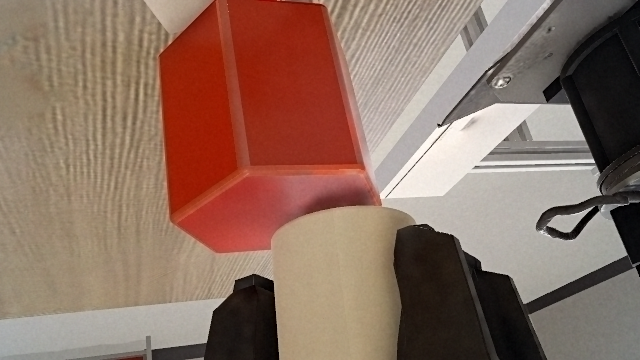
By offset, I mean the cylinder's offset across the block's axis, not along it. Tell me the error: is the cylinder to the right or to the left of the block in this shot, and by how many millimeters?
To the right, 11.0 millimeters
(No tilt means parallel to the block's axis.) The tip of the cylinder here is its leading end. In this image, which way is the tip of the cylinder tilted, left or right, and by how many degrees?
Right, 4 degrees
